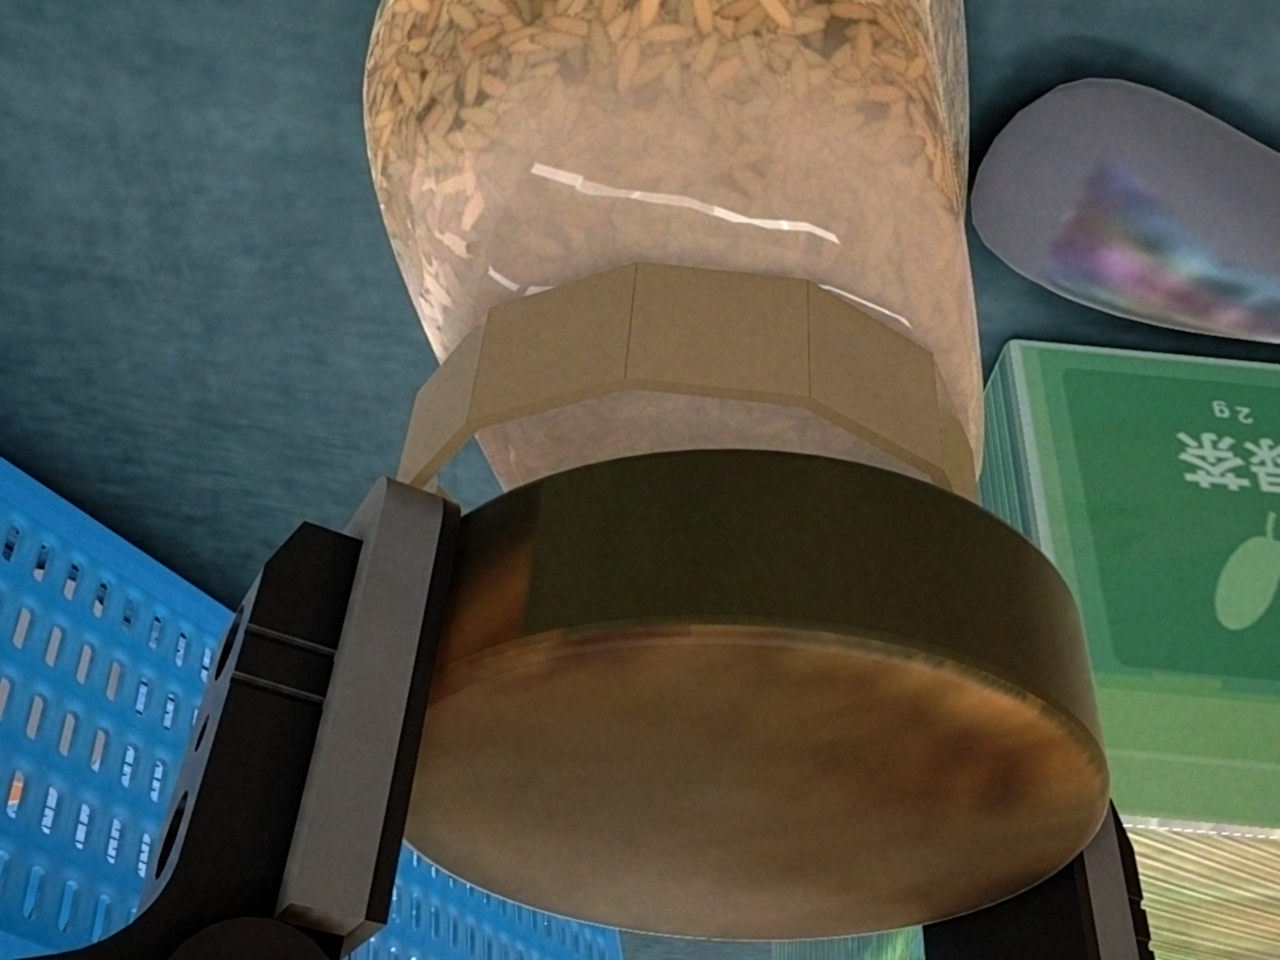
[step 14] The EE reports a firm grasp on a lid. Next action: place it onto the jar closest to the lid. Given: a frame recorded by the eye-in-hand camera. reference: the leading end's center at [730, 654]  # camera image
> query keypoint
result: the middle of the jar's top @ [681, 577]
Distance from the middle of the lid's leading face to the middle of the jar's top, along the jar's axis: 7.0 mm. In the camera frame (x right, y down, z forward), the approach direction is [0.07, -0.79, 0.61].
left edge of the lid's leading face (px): [400, 641]
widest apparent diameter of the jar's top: 590 px
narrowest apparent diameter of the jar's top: 332 px
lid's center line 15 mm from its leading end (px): [728, 798]
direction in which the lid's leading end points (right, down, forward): [0.06, -0.79, 0.62]
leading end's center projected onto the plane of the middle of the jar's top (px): [732, 594]
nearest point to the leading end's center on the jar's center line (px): [677, 637]
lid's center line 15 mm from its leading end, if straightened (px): [726, 798]
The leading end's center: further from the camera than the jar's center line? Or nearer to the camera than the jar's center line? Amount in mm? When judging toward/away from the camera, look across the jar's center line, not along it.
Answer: further, 2.7 mm
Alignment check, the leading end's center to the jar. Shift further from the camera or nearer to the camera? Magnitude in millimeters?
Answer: nearer, 2.7 mm
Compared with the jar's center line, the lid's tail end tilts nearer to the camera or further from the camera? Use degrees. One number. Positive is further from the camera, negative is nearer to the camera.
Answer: 0
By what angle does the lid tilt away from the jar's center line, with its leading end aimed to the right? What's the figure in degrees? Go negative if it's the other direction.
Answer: -1
